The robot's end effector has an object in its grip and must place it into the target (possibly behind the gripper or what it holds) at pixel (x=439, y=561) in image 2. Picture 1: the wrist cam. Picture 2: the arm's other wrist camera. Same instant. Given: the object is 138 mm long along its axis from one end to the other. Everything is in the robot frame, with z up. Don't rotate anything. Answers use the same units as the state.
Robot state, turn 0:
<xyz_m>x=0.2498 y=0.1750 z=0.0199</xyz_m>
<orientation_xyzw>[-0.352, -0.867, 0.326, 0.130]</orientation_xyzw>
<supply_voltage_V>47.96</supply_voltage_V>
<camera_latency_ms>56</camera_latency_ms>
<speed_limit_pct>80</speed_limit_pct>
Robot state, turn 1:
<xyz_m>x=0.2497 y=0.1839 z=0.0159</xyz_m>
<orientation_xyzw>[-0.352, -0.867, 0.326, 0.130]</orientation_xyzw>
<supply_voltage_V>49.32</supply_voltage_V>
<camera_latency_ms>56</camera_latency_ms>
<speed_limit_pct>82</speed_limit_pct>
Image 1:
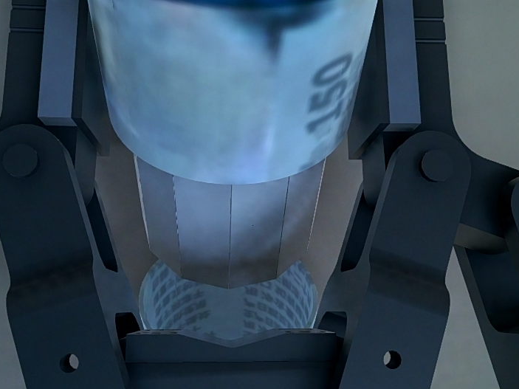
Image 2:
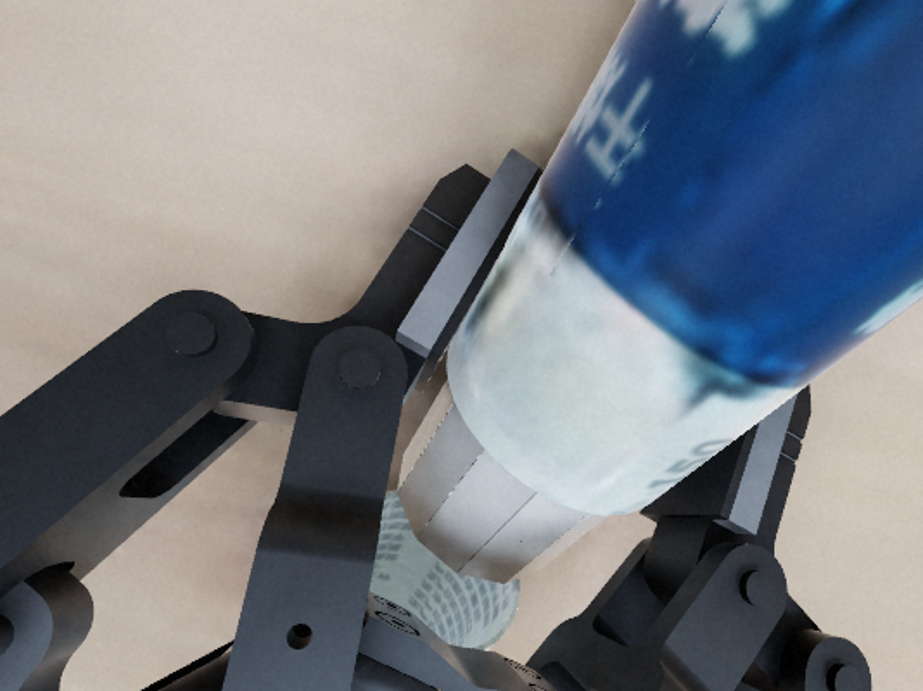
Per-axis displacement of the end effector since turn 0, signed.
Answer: x=-0.0001 y=0.0089 z=-0.0040
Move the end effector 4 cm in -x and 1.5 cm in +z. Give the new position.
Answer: x=0.2097 y=0.1839 z=0.0309
